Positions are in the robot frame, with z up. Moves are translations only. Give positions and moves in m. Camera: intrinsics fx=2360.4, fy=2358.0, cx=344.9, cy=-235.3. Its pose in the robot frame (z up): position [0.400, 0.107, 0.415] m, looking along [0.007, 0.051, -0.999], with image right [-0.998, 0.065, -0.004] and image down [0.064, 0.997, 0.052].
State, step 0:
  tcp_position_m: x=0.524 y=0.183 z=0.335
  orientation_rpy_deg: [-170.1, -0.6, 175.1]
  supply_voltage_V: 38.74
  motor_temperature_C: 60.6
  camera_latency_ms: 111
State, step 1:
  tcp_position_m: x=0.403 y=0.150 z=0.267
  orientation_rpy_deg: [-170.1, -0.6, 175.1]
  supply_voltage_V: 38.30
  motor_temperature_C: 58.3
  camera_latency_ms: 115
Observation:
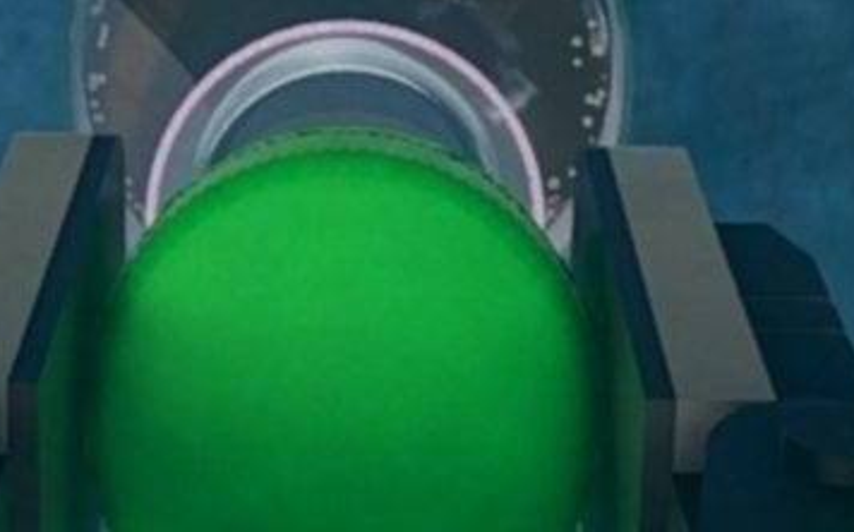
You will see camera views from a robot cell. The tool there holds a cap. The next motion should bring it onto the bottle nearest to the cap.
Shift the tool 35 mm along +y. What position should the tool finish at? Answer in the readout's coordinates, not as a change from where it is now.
x=0.403 y=0.185 z=0.267
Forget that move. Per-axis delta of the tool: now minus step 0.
x=-0.121 y=-0.033 z=-0.068
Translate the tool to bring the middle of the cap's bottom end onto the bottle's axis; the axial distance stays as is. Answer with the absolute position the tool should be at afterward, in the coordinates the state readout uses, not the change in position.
x=0.403 y=0.152 z=0.267
